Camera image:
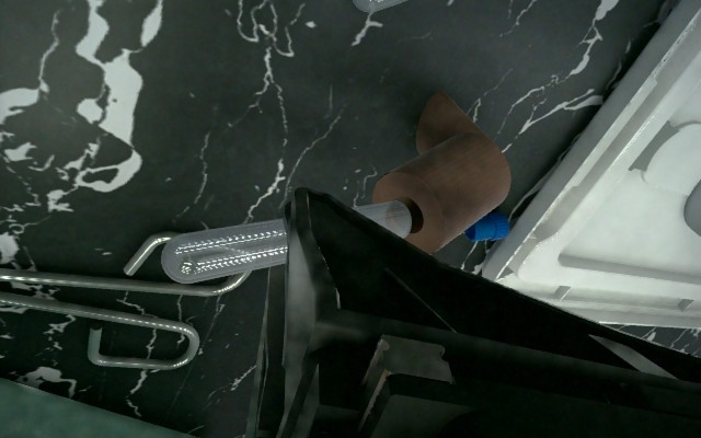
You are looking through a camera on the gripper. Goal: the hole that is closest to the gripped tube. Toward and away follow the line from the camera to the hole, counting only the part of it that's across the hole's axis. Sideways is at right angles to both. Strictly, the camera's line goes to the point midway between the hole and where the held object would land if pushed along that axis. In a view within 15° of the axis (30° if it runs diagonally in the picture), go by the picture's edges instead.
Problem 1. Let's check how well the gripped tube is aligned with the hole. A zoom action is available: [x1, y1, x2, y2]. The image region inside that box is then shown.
[370, 160, 480, 270]
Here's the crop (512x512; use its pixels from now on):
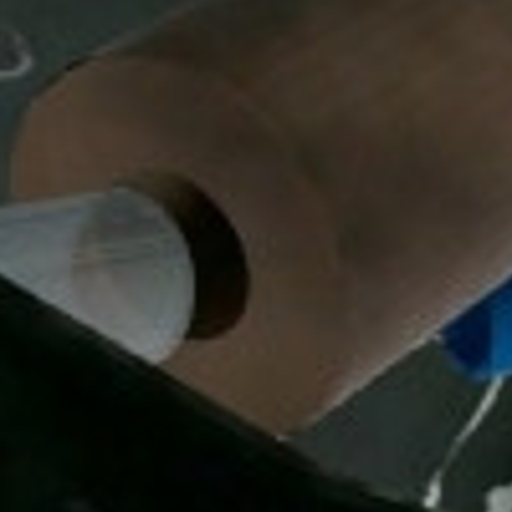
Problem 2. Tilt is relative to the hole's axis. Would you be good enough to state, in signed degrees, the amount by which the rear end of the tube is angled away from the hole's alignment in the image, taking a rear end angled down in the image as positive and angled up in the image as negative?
-16°
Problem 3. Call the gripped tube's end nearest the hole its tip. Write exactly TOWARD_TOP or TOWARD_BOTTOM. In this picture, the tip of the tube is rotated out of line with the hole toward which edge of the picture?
TOWARD_BOTTOM
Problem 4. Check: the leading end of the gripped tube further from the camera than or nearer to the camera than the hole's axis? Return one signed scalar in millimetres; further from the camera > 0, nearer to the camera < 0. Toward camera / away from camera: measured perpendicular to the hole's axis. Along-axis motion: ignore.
0
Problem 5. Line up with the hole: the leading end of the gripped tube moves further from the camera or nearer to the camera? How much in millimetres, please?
0 mm
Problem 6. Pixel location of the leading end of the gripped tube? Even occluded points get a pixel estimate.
[127, 278]
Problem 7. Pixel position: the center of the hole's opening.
[171, 255]
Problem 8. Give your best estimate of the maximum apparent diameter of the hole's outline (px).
189
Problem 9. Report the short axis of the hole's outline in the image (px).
131
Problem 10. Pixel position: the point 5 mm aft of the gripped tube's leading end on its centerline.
[74, 287]
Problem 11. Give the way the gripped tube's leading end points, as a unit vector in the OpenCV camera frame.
[0.75, -0.13, 0.65]
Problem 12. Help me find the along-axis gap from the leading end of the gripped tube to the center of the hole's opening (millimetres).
4
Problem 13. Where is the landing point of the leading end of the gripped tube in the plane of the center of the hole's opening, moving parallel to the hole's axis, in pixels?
[166, 253]
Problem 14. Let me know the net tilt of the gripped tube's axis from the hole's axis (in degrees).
16
